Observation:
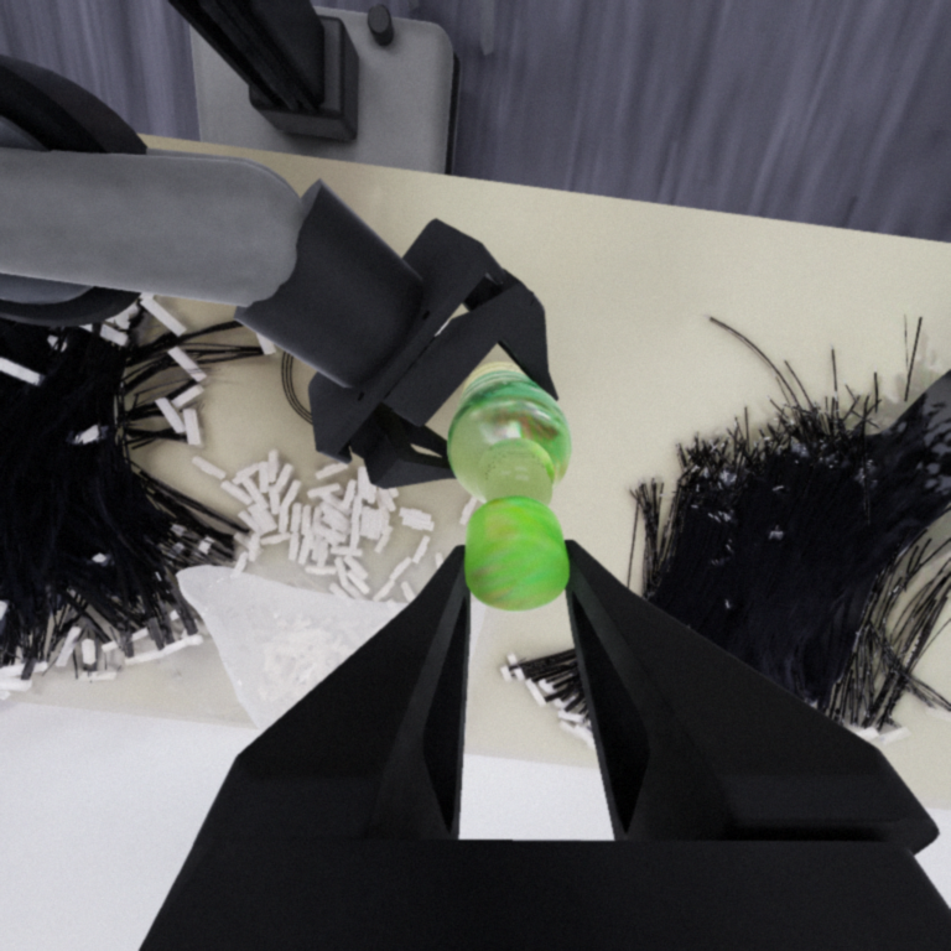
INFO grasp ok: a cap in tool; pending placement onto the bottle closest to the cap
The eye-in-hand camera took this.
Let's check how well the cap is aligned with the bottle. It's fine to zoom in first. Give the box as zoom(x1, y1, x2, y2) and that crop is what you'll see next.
zoom(410, 390, 590, 570)
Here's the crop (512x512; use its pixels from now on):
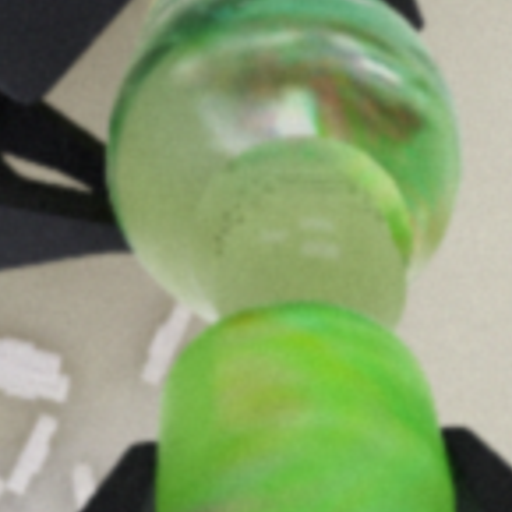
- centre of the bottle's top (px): (310, 292)
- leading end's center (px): (294, 410)
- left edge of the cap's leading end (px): (161, 426)
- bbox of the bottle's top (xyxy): [213, 199, 407, 379]
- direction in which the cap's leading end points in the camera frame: [0.03, -0.50, 0.87]
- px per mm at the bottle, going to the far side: 7.4
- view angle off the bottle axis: 23°
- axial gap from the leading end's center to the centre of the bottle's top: 1.89 cm
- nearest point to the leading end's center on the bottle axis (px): (322, 357)
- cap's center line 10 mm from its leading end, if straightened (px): (300, 457)
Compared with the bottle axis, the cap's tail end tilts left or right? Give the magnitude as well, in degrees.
1° left
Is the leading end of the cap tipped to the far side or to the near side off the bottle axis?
near side
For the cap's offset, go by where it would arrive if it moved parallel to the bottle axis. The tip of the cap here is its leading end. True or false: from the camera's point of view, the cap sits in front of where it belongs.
False
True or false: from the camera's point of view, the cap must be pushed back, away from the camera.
False
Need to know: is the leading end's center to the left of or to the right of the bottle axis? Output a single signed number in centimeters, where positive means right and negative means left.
-0.39
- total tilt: 10°
